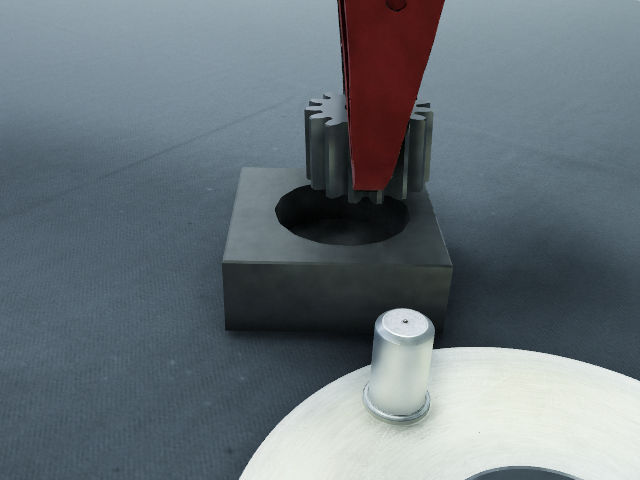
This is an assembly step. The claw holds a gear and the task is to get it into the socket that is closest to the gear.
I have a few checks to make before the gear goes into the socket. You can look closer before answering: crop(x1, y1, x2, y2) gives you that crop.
crop(130, 10, 470, 350)
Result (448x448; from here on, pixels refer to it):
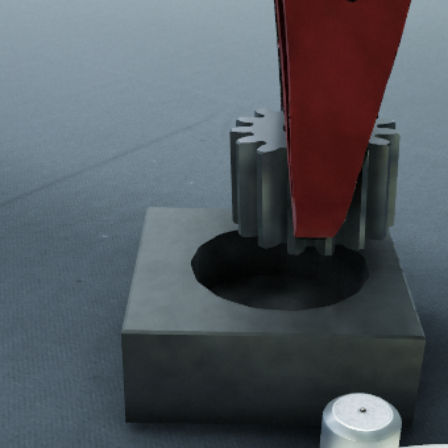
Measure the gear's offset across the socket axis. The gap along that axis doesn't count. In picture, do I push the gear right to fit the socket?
No
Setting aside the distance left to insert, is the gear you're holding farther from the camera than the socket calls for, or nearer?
Farther
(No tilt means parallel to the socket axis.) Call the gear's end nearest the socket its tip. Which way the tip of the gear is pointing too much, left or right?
It points too much to the right.
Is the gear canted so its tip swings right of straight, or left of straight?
Right
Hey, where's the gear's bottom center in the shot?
(312, 221)
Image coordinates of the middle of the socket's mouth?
(280, 264)
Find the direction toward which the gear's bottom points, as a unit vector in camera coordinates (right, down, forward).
[0.02, 0.86, 0.51]
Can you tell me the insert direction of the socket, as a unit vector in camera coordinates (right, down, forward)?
[-0.03, 0.86, 0.51]
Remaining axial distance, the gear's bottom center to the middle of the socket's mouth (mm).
5.3 mm
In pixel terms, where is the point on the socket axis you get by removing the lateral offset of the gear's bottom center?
(281, 246)
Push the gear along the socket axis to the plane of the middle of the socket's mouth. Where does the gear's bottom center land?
(311, 238)
